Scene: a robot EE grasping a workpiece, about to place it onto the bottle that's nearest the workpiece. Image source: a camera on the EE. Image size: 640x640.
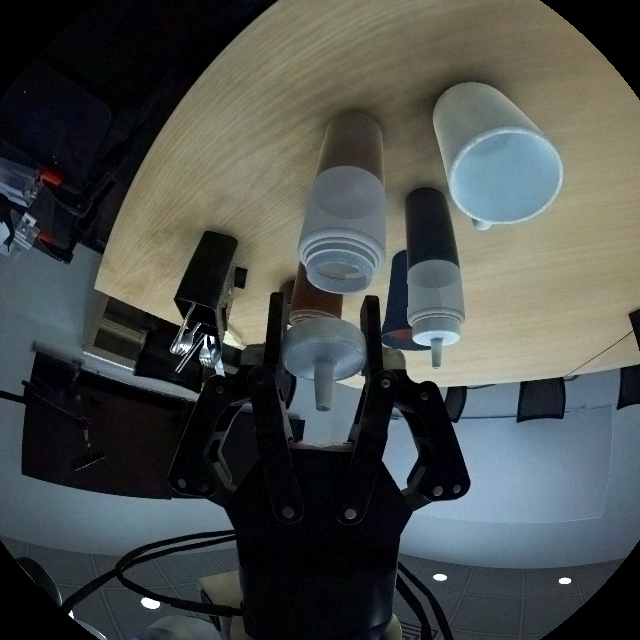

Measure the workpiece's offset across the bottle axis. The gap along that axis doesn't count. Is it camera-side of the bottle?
No.

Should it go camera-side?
Yes.

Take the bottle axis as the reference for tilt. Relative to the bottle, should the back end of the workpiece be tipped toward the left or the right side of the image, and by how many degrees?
Toward the left side, 6 degrees

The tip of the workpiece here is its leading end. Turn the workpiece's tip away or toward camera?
toward

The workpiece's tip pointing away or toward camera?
away

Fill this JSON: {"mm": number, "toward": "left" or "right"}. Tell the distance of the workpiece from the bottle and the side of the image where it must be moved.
{"mm": 3.2, "toward": "right"}
